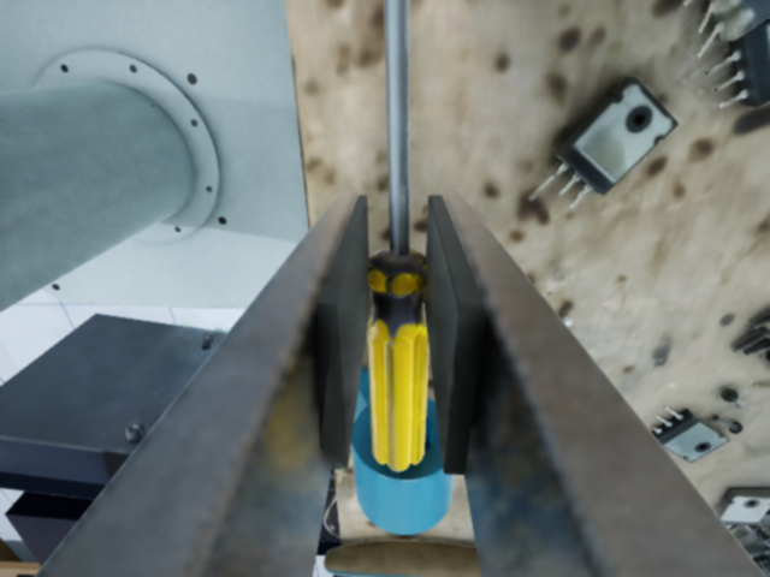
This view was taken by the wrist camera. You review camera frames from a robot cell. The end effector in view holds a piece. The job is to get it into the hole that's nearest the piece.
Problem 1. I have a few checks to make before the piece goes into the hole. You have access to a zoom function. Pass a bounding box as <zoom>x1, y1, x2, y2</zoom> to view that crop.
<zoom>240, 217, 600, 577</zoom>
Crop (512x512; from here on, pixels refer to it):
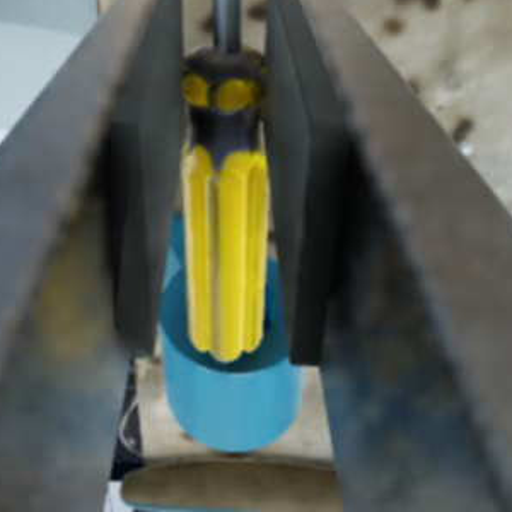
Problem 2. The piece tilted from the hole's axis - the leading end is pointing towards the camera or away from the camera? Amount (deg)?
Towards, 2.7°
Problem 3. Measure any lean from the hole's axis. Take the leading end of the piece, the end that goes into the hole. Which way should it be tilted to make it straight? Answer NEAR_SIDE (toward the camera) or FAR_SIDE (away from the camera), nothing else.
FAR_SIDE
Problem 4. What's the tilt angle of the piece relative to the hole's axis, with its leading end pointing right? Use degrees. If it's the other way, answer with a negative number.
0.3
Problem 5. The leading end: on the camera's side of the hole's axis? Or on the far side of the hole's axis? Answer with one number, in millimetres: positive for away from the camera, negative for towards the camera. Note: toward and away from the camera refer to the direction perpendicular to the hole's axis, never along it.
-11.0
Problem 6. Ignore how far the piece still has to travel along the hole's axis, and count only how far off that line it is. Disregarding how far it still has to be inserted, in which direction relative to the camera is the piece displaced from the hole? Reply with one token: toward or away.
toward
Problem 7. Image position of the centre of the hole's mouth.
[234, 304]
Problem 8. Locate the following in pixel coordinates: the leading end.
[225, 333]
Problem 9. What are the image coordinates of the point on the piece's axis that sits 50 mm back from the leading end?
[224, 143]
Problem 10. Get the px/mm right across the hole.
4.1
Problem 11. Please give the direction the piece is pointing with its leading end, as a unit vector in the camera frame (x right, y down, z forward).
[0.02, 0.89, 0.46]
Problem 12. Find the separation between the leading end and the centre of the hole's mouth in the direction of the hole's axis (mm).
3.6 mm
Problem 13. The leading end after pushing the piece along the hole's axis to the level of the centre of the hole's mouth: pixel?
[225, 343]
